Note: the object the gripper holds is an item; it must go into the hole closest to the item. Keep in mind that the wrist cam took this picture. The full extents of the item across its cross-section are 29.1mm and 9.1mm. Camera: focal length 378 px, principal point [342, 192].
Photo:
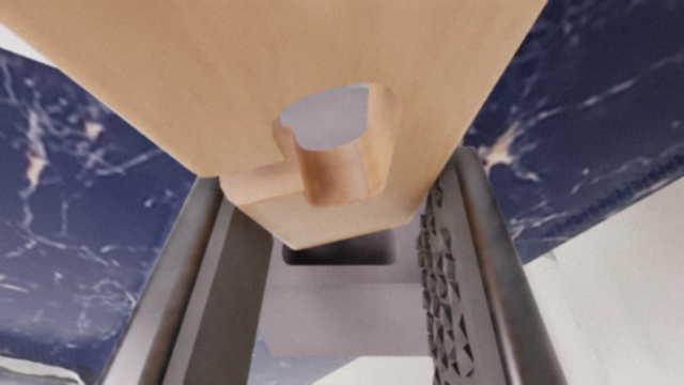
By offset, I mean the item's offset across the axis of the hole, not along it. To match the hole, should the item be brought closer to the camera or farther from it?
Farther

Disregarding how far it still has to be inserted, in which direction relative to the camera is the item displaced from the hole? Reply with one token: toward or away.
toward

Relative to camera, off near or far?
Near

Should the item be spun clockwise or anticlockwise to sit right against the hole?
clockwise

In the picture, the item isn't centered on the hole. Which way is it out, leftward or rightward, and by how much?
Rightward, 1.9 mm

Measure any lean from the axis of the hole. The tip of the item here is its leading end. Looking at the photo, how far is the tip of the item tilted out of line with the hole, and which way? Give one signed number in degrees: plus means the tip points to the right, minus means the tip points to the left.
2°

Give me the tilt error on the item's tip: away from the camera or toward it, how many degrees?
Away from the camera, 26°

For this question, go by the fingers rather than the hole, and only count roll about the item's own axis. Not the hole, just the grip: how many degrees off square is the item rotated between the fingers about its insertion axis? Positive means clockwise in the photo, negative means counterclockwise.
-14°

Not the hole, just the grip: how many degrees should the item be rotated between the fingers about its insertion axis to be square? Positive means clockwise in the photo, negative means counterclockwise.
14°
